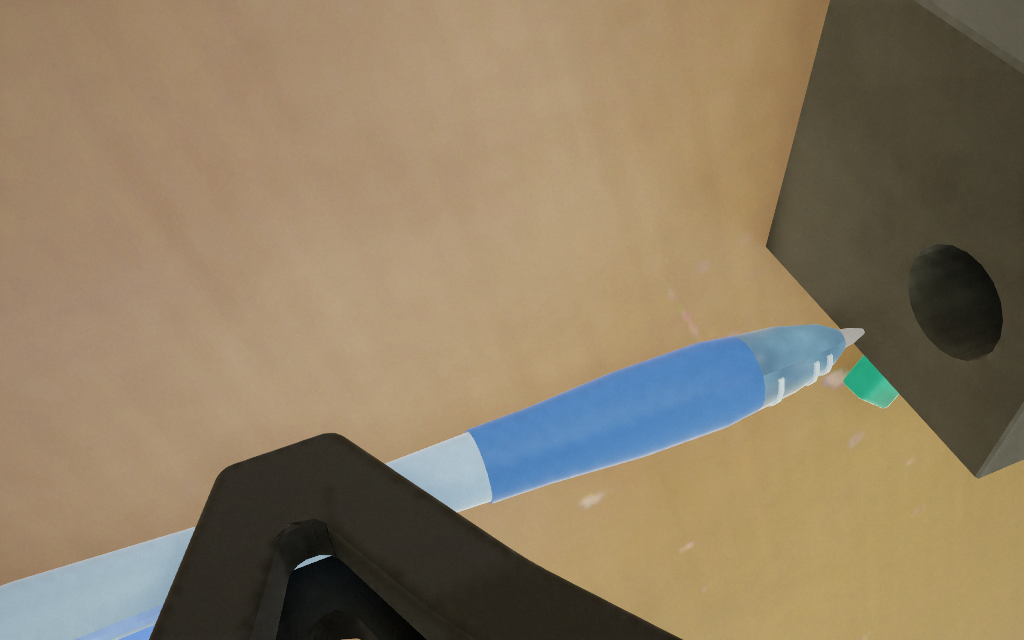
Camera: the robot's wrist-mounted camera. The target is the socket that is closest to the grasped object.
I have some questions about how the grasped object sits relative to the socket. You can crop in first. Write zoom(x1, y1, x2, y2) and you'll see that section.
zoom(484, 30, 1024, 570)
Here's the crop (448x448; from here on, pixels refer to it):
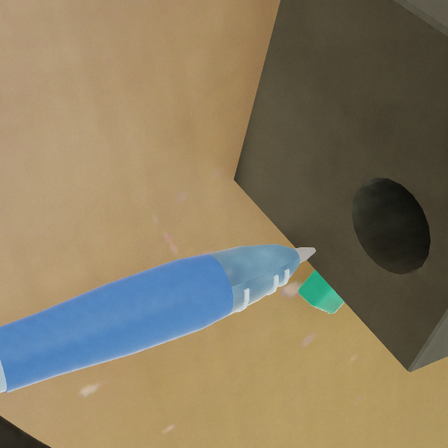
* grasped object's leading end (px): [314, 249]
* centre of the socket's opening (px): [388, 226]
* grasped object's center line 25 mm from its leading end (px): [181, 296]
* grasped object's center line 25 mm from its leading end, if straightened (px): [182, 297]
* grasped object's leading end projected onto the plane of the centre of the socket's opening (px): [355, 235]
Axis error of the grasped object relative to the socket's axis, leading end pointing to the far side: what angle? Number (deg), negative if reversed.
-0.6
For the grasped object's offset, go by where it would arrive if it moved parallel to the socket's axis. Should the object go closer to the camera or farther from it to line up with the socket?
Closer
